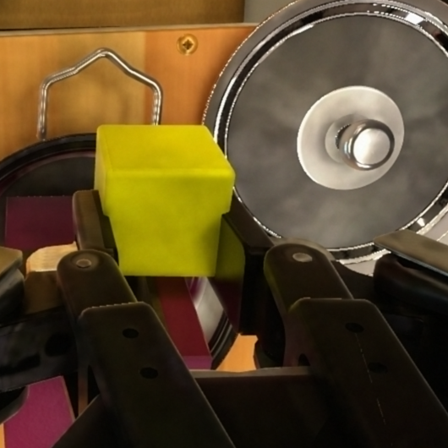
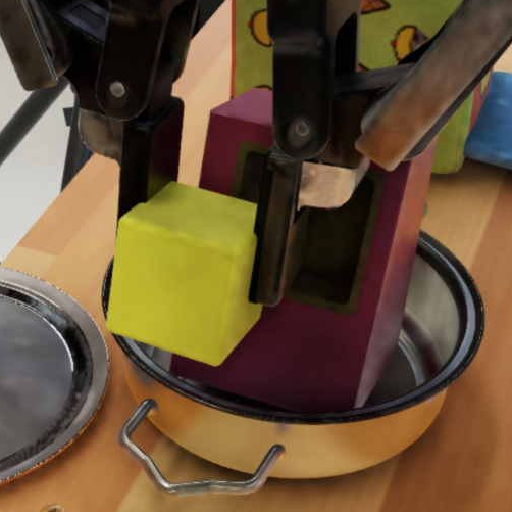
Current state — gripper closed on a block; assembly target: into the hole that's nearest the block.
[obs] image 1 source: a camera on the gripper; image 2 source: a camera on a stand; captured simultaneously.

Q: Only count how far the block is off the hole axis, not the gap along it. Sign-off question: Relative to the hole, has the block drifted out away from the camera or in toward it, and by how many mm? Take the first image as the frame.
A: Out away from the camera, 9.9 mm
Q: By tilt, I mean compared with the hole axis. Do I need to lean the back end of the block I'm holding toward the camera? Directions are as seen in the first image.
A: Yes.
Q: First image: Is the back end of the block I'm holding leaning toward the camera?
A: No.
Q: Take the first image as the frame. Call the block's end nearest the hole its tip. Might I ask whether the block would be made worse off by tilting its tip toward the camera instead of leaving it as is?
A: Yes
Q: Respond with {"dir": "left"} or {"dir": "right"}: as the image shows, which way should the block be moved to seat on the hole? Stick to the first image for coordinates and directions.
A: {"dir": "left"}
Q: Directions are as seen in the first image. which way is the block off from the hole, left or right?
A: right
